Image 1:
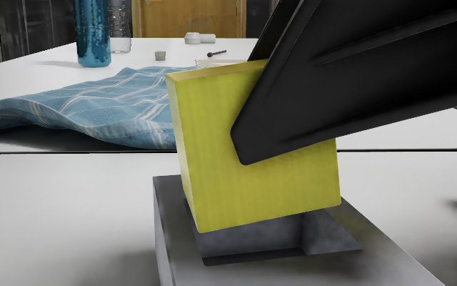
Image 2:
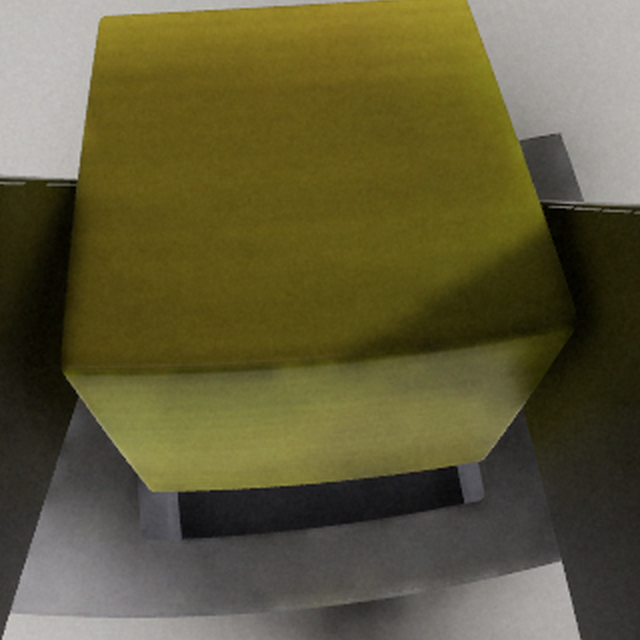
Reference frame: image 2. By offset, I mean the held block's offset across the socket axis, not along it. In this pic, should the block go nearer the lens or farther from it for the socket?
Nearer
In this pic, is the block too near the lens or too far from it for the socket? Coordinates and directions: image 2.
Too far
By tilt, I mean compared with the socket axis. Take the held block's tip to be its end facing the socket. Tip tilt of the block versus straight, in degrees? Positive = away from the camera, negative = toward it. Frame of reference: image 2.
-6°
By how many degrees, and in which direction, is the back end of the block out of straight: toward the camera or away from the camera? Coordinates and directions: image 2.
6°, away from the camera
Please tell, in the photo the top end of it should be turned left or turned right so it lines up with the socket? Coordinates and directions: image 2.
left
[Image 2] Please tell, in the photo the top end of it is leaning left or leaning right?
right
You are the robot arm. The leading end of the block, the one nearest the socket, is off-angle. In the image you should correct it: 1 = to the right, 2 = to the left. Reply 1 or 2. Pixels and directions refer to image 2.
1
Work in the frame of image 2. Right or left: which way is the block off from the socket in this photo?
It's off to the right.
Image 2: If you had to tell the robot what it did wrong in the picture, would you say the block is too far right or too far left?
I'd say it's too far right.
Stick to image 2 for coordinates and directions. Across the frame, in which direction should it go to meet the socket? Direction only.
left
